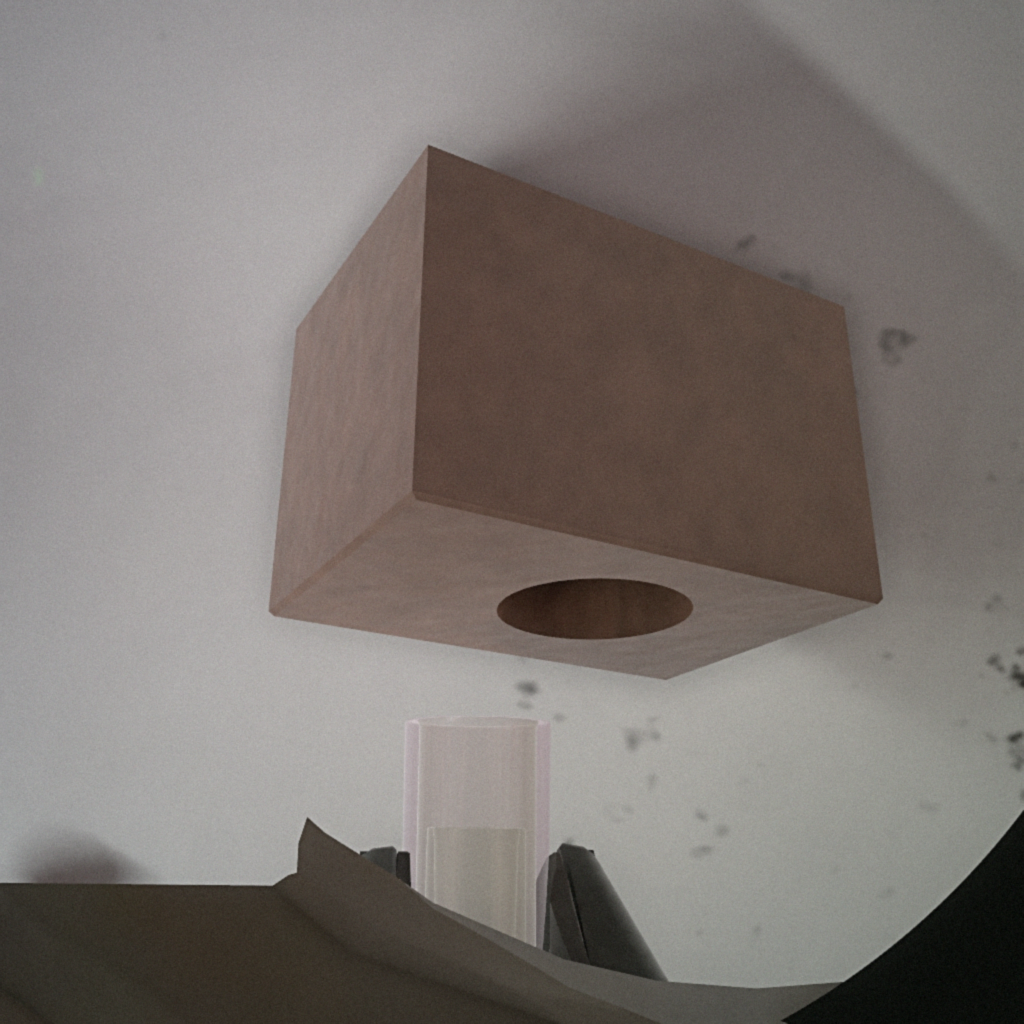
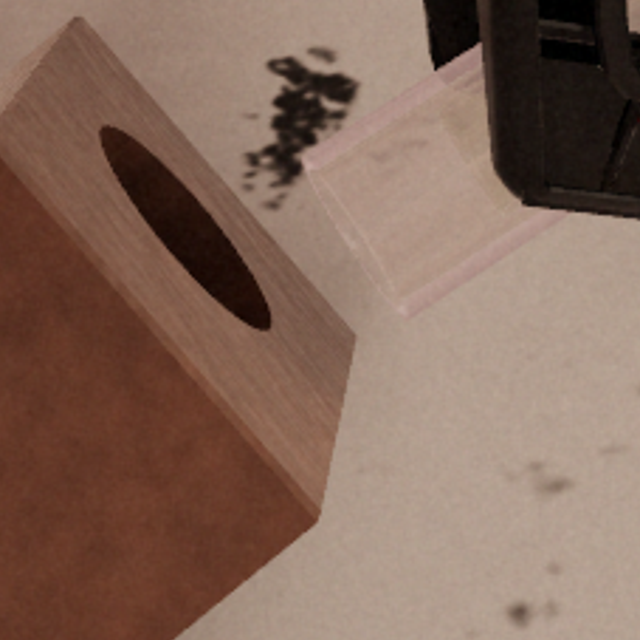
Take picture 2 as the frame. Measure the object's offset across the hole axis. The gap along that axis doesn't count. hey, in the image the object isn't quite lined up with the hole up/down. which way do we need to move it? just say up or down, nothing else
up
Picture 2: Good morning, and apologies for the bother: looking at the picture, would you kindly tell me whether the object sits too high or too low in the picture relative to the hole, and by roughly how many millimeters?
Too low, by 9 mm
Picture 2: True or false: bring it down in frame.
False
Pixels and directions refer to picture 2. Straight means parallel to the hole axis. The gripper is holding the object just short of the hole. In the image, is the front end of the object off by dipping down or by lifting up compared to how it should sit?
up
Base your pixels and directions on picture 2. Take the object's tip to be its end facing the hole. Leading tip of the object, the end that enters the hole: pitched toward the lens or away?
Toward the lens
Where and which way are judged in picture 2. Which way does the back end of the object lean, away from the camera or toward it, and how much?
Away from the camera, 5 degrees.
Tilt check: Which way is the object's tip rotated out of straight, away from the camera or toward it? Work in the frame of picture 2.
The tip is rotated 5° toward the camera.
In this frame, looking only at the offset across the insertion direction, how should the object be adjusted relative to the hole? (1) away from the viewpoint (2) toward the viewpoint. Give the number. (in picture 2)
1
